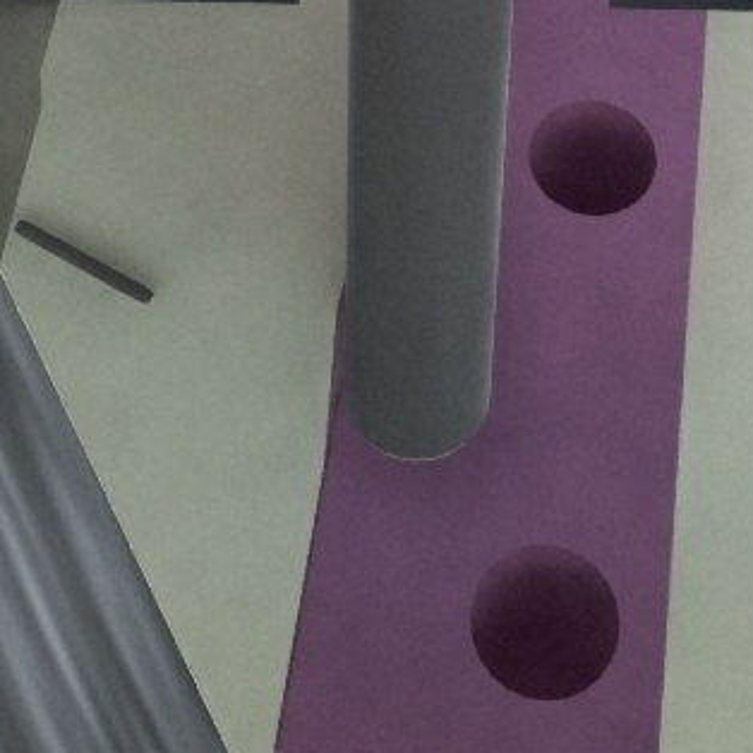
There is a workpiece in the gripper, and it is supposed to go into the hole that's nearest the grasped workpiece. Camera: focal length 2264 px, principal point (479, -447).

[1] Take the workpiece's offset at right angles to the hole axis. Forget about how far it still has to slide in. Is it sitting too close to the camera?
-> No

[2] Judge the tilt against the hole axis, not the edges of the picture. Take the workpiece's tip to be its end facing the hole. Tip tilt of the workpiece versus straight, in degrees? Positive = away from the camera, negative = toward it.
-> -14°

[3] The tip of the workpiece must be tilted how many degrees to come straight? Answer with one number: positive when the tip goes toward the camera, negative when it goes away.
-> -14°

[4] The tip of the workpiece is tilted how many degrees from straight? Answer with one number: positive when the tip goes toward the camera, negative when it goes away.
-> +14°

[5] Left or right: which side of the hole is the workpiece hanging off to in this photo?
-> left
